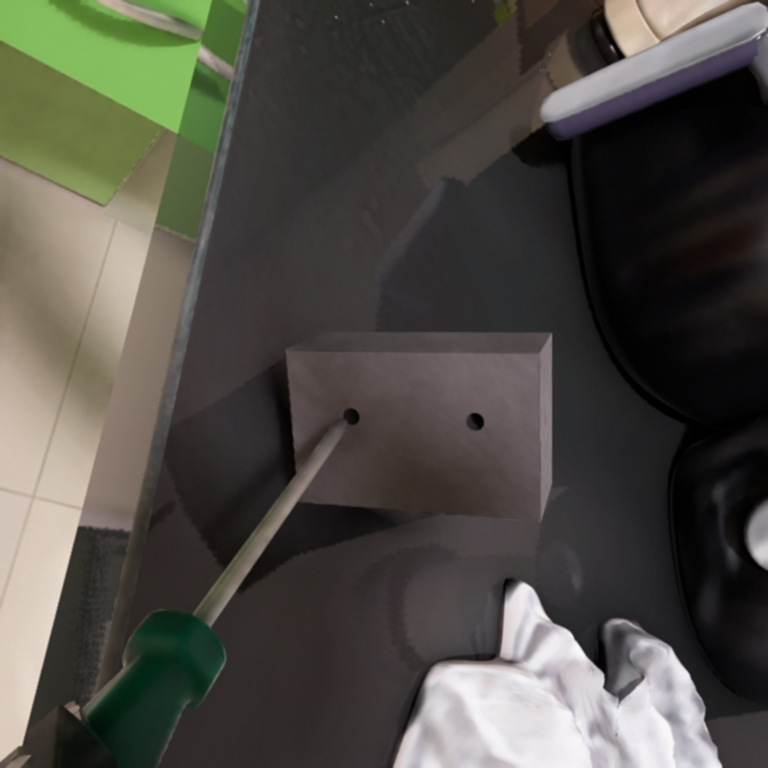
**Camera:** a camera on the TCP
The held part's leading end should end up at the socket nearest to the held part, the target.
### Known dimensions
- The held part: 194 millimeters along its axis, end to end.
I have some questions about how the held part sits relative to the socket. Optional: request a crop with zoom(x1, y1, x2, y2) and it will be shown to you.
zoom(270, 370, 370, 470)
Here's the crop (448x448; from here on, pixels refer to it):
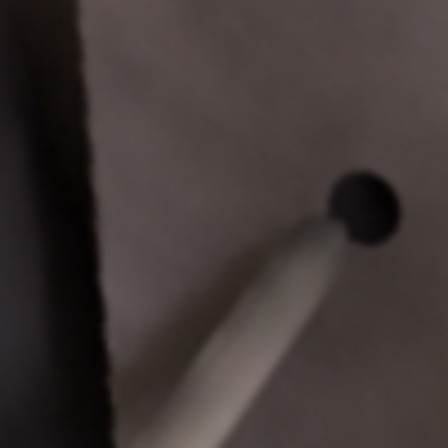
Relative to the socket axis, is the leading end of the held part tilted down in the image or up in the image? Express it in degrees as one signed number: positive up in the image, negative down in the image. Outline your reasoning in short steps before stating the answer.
Leading end at (328, 234)
20 mm back along its center line: (231, 371)
If it were straight, that would be at (216, 322)
The difference has a component of 49.3 px down in the image
At about 14.52 px/mm, that's 49.3 / 14.52 = 3.4 mm
Its rear end leans asin(3.4 / 20) = 10° that way, so its leading end points up in the image
Final answer: 10
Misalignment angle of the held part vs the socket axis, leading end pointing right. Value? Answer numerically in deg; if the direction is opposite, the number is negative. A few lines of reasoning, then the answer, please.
Leading end at (328, 234)
20 mm back along its center line: (231, 371)
If it were straight, that would be at (216, 322)
The difference has a component of 12.7 px right
At about 14.24 px/mm, that's 12.7 / 14.24 = 0.9 mm
Its rear end leans asin(0.9 / 20) = 3° that way, so its leading end points left
Final answer: -3
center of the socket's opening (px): (364, 208)
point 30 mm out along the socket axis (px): (198, 339)
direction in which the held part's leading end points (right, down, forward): [0.27, -0.40, 0.88]
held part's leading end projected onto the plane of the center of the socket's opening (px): (362, 207)
